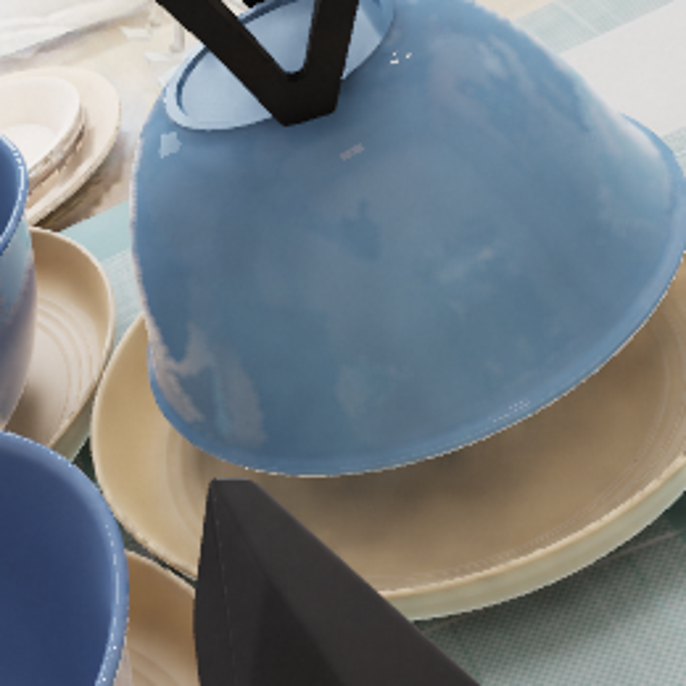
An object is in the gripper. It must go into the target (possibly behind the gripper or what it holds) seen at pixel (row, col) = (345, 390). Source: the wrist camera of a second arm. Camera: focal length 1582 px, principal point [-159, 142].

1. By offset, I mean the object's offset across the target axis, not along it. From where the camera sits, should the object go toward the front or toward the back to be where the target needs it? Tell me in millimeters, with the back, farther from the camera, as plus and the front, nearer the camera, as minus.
-17.5 mm
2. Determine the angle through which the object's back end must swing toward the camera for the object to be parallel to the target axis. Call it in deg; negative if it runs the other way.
1
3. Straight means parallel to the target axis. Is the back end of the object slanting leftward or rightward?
It slants leftward.
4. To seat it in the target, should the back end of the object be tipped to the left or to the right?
right
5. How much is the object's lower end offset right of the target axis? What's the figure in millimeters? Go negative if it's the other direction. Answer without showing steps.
10.3
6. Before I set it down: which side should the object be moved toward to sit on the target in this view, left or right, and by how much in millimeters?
Left, 10.3 millimeters
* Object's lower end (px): [397, 273]
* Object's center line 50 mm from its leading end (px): [329, 150]
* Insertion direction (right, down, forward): [0.46, 0.80, 0.39]
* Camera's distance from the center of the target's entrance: 51.7 cm
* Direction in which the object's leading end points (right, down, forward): [0.53, 0.77, 0.36]
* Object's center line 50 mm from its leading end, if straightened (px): [343, 145]
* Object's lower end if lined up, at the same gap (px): [378, 316]
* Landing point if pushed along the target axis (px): [409, 301]
